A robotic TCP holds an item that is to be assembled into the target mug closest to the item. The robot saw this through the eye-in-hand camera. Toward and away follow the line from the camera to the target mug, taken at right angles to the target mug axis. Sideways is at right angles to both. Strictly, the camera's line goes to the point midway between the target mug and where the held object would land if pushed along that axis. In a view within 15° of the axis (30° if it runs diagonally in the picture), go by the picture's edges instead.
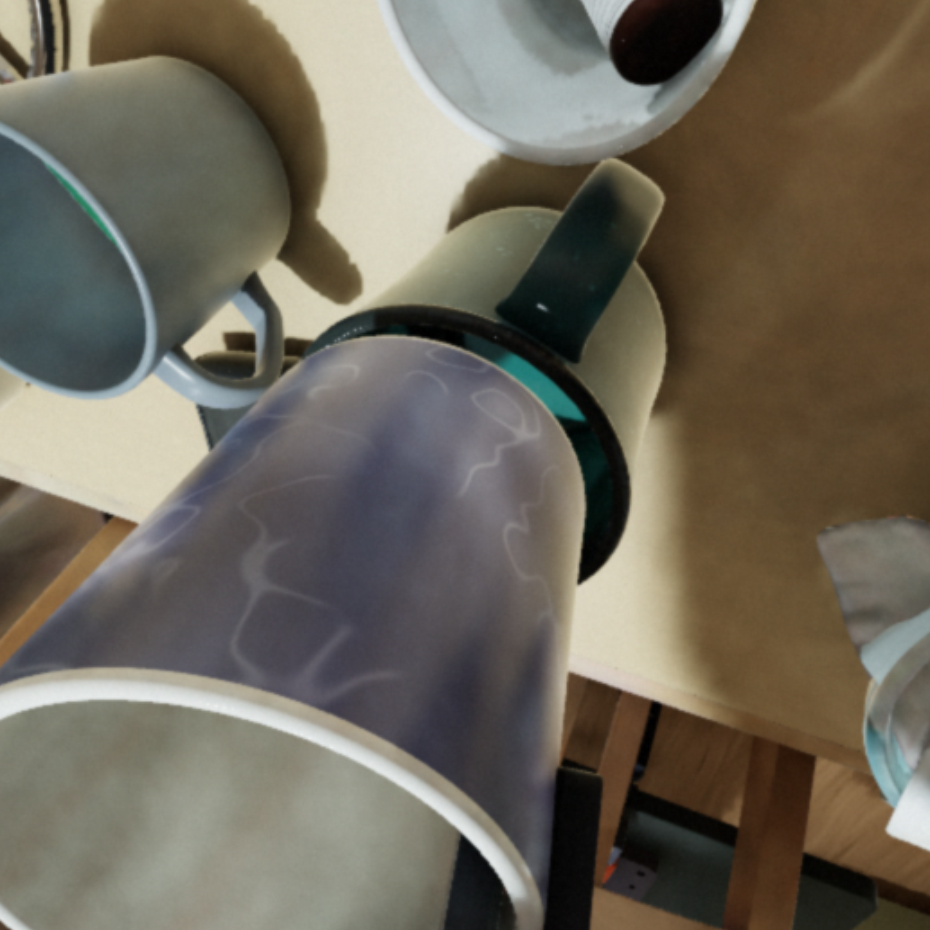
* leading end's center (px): (416, 494)
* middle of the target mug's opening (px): (450, 476)
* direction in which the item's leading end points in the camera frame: [0.12, -0.55, 0.82]

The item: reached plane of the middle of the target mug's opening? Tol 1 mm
no
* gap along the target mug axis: 41 mm
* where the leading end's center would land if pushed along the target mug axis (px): (479, 397)

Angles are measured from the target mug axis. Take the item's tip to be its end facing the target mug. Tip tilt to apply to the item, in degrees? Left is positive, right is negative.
-5.3°

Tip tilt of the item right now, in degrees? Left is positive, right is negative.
+5.3°

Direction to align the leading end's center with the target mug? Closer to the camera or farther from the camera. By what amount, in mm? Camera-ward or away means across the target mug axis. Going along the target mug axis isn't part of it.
farther, 30 mm

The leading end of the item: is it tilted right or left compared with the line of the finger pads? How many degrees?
right, 1.8 deg

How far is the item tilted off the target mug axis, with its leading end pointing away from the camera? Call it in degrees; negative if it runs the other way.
9.8

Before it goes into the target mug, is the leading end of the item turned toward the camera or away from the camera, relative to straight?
away
